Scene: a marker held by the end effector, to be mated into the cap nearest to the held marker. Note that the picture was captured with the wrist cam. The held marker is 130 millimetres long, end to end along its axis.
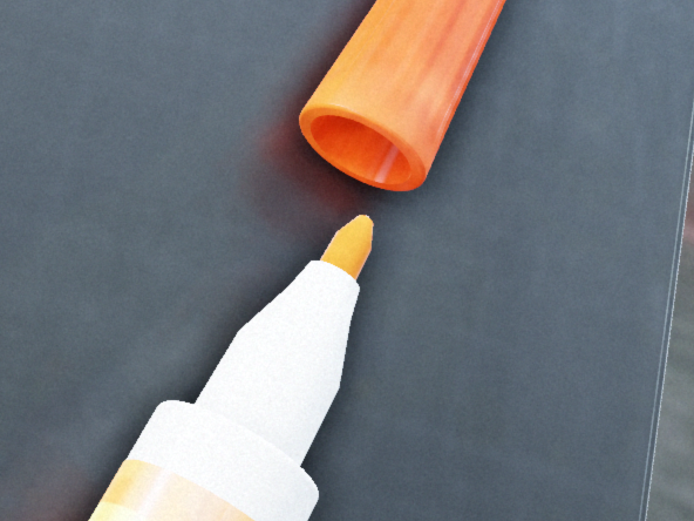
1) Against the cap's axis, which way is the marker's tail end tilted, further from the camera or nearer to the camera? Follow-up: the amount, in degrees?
1 degree nearer
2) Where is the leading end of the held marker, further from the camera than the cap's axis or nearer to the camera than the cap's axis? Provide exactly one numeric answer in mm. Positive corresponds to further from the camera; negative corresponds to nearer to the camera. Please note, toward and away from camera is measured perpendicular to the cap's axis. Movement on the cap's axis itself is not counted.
-7
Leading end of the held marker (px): (367, 215)
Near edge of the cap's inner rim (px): (371, 128)
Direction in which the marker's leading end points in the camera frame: [0.47, -0.76, 0.45]
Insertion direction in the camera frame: [0.47, -0.77, 0.44]
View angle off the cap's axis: 65 degrees
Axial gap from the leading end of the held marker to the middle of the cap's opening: 9 mm
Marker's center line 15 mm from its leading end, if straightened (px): (293, 351)
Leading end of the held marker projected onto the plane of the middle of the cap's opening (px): (409, 140)
